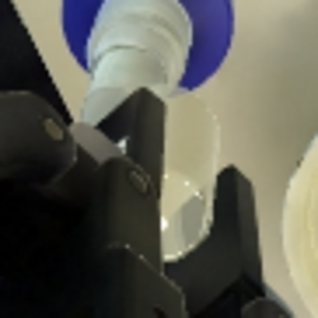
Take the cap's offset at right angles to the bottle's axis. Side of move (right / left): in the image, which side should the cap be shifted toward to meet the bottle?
Left
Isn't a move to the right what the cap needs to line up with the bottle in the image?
No
